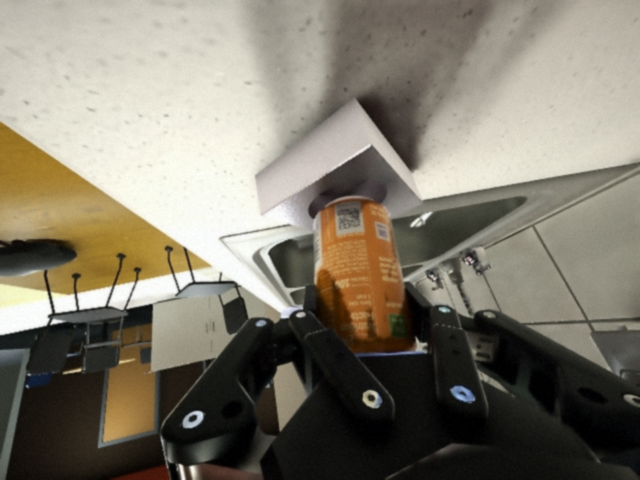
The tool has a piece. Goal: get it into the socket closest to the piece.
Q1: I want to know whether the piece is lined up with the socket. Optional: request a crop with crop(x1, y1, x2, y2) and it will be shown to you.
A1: crop(210, 110, 520, 420)
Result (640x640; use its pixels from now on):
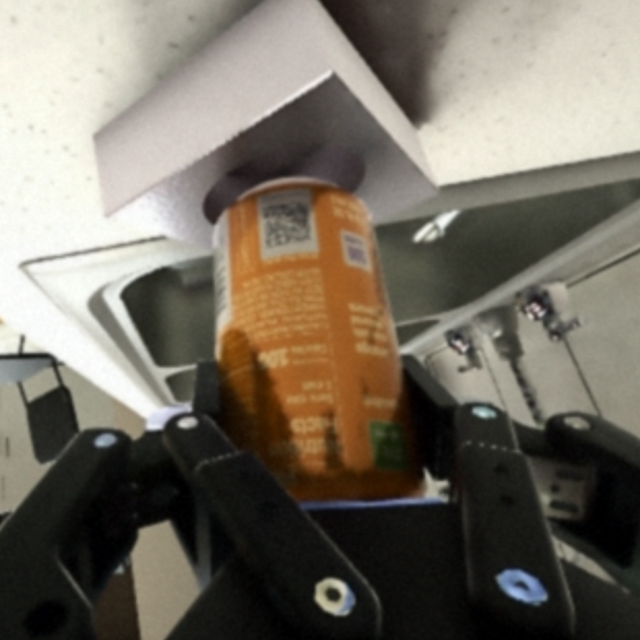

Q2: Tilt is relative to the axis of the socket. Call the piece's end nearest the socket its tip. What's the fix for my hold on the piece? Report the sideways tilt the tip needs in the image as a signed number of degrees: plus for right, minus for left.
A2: -8°

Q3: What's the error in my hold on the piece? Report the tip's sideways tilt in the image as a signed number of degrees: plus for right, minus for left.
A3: 8°

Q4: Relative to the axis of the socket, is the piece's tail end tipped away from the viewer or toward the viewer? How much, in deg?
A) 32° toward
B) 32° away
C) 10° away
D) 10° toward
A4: D

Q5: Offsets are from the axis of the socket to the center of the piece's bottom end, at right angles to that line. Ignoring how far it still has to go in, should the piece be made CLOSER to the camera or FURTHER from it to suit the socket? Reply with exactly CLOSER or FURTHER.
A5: CLOSER

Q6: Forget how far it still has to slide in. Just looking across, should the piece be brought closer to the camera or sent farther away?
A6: closer

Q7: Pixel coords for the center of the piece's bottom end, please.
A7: (289, 215)

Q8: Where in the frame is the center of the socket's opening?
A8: (283, 194)

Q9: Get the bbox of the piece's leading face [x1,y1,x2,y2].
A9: [226, 174, 353, 248]

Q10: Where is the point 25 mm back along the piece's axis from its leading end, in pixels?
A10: (296, 274)

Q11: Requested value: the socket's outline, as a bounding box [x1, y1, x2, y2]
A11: [202, 144, 365, 233]

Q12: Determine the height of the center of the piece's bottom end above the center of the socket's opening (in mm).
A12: 7 mm

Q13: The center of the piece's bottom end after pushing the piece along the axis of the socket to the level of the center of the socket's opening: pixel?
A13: (285, 200)

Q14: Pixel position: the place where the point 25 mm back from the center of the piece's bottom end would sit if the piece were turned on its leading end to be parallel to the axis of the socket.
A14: (307, 277)

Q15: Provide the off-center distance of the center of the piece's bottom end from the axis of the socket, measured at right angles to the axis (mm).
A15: 4 mm
